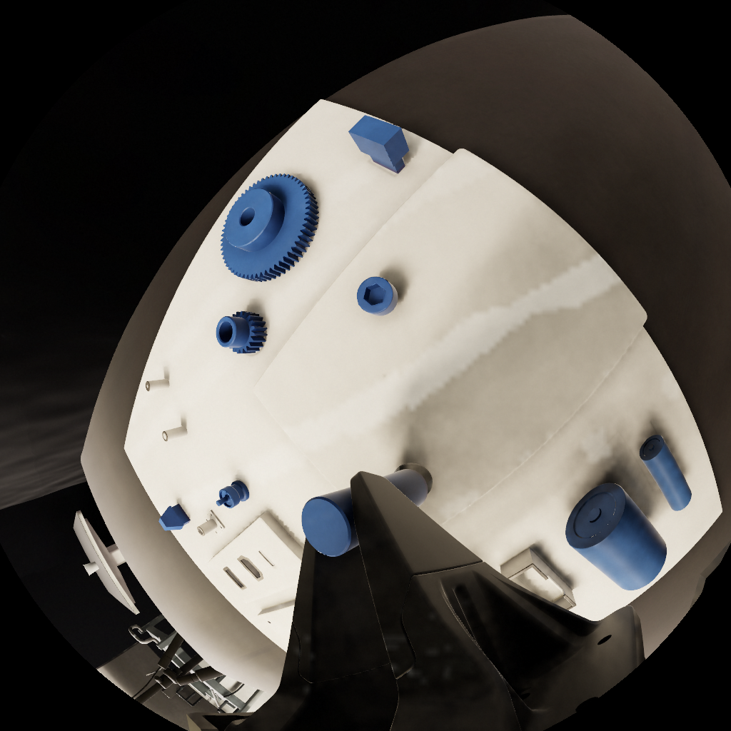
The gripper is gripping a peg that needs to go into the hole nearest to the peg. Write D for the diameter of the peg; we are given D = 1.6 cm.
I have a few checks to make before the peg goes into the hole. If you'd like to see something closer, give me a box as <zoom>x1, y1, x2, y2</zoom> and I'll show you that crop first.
<zoom>250, 430, 460, 640</zoom>
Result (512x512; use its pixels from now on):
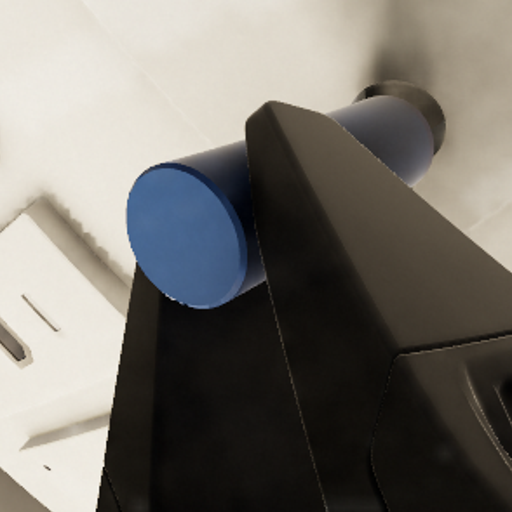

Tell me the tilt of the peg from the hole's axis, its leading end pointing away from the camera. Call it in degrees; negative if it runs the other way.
8

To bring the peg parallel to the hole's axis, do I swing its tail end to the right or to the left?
right

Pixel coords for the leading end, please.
[387, 143]

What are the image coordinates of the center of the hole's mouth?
[395, 126]

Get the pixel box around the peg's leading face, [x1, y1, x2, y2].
[343, 95, 434, 190]

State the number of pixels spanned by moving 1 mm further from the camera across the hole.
5.2

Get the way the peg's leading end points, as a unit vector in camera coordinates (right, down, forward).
[0.55, 0.17, 0.82]

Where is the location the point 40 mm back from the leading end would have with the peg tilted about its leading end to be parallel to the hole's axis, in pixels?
[313, 305]

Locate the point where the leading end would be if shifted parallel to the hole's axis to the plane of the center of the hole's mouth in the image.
[395, 124]
